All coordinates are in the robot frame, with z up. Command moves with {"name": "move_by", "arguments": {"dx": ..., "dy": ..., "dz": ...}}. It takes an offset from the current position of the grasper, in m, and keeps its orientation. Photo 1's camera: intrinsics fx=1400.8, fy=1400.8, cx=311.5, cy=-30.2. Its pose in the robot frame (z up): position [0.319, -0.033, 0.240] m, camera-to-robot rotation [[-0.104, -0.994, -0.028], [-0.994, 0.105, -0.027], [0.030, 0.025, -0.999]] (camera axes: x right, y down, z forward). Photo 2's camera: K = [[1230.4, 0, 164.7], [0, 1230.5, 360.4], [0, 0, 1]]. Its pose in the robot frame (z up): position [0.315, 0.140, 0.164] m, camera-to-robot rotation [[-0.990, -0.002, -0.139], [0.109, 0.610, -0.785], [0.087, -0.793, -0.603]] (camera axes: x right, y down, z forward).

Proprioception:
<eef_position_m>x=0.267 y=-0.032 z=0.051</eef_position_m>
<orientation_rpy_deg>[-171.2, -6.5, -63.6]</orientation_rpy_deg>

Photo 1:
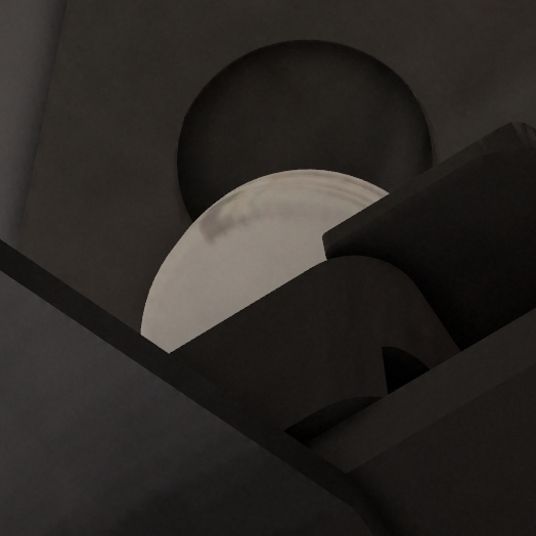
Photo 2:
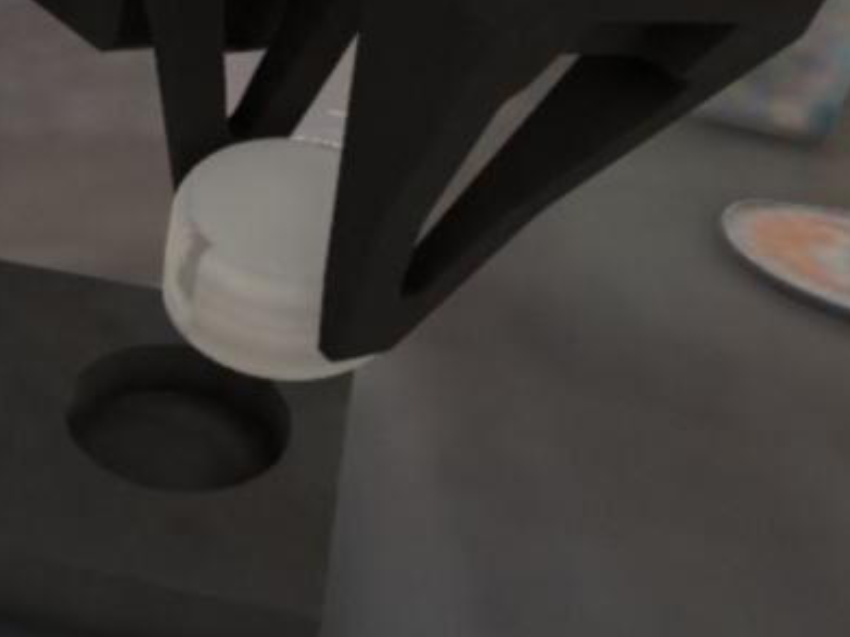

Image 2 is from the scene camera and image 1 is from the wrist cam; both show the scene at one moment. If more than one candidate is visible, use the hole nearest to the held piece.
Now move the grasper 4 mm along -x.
{"name": "move_by", "arguments": {"dx": -0.004, "dy": 0.000, "dz": 0.000}}
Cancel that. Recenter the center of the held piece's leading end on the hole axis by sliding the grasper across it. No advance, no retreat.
{"name": "move_by", "arguments": {"dx": 0.015, "dy": -0.002, "dz": 0.000}}
